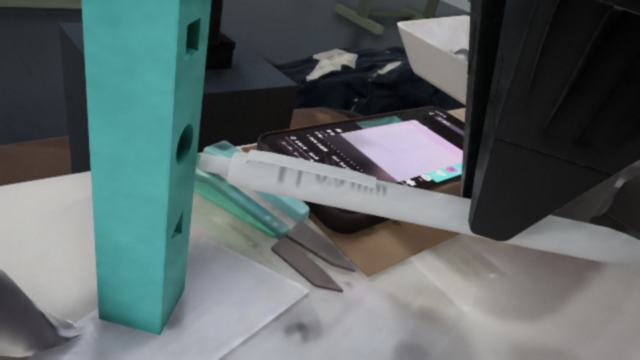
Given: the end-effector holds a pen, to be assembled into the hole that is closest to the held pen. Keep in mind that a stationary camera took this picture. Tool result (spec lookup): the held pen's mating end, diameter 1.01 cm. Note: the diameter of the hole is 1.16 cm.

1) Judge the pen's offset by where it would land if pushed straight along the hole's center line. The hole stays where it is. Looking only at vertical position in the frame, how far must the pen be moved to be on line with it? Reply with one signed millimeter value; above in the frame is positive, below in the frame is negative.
+3.4 mm
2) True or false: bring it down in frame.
False
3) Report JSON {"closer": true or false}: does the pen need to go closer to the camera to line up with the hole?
{"closer": true}
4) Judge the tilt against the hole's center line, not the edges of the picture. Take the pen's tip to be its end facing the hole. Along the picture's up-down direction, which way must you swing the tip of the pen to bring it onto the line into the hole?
Upward
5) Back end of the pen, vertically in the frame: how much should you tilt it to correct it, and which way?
3°, down
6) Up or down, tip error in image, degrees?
Down 3°
